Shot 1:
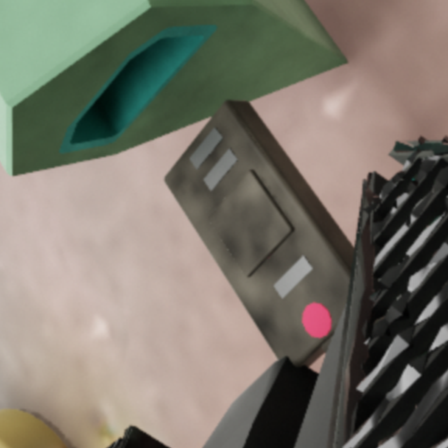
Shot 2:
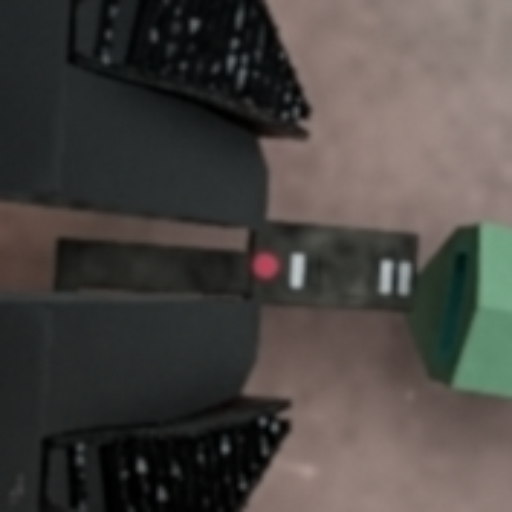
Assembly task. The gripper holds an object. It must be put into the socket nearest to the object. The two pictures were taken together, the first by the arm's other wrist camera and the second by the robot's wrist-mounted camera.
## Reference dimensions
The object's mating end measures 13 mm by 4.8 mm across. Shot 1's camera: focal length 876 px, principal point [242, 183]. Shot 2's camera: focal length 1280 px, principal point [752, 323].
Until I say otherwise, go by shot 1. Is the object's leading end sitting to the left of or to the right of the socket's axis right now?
Right
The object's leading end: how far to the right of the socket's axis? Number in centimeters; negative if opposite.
+0.37
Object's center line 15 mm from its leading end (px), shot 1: [276, 247]
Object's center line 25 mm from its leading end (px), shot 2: [255, 261]
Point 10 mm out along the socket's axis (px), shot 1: [183, 175]
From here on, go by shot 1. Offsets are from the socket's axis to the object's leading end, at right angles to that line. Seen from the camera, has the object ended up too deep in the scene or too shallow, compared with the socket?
Too deep
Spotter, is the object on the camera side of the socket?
No
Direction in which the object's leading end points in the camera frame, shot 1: [-0.52, -0.76, 0.39]
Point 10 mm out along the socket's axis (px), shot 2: [390, 291]
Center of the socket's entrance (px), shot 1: [130, 92]
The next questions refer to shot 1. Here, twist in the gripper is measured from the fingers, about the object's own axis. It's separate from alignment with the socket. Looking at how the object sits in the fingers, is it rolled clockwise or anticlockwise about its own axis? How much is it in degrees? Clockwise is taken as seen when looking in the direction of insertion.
Clockwise, 2°
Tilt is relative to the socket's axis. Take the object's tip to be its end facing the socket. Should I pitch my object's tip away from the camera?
No.
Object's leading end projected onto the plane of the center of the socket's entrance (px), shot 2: [441, 277]
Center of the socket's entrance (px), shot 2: [454, 303]
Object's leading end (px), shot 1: [203, 139]
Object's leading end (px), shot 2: [413, 272]
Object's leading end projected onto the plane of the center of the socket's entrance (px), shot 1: [180, 105]
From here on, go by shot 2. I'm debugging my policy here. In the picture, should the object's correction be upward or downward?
Downward
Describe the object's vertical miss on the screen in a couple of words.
Too far up
